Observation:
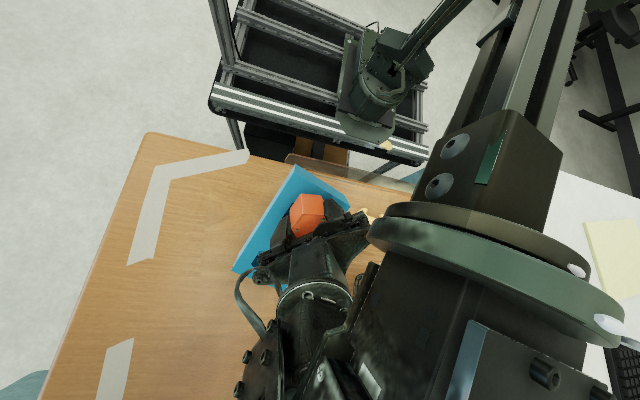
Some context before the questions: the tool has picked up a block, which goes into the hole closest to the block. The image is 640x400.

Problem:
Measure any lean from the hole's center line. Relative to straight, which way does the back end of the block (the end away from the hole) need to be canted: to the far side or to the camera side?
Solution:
Camera side

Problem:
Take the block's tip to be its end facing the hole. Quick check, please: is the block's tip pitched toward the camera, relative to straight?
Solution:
Yes

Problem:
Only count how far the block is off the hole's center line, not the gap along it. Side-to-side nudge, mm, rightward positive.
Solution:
-9 mm

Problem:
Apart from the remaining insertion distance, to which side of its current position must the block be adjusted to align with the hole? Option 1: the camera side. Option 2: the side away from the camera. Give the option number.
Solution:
2

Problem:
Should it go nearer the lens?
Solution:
No

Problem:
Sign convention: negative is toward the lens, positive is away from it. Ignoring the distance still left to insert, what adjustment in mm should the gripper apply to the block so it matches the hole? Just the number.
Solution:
15
